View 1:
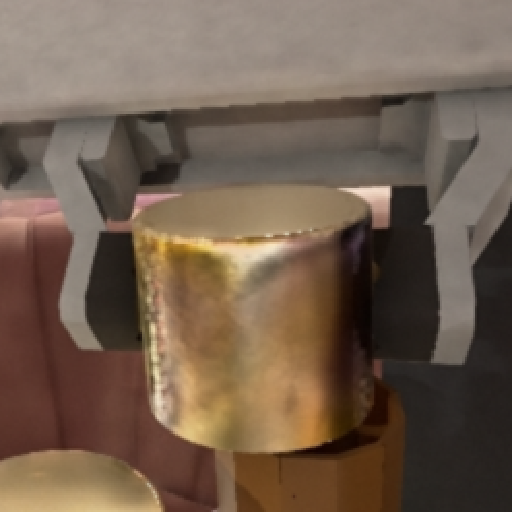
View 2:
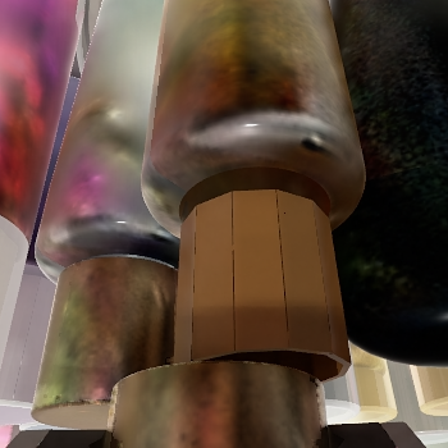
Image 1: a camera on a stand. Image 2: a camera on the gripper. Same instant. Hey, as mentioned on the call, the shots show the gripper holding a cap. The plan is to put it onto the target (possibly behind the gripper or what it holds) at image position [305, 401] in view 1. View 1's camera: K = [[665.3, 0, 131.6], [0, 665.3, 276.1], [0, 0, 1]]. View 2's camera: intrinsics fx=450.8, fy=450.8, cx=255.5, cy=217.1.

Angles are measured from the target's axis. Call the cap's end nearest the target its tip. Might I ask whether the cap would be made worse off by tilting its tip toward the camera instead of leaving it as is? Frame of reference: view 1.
Yes
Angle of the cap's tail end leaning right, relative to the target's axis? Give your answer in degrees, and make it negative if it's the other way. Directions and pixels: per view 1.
-1
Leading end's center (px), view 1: (257, 391)
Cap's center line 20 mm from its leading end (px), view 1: (252, 289)
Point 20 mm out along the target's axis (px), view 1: (305, 302)
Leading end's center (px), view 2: (219, 393)
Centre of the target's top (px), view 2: (263, 374)
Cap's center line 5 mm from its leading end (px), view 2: (219, 421)
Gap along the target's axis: 2.7 mm
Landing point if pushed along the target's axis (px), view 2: (219, 378)
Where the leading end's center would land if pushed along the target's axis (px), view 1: (257, 404)
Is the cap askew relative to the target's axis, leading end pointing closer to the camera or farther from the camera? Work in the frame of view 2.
Farther
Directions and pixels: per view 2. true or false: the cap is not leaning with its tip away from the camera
false
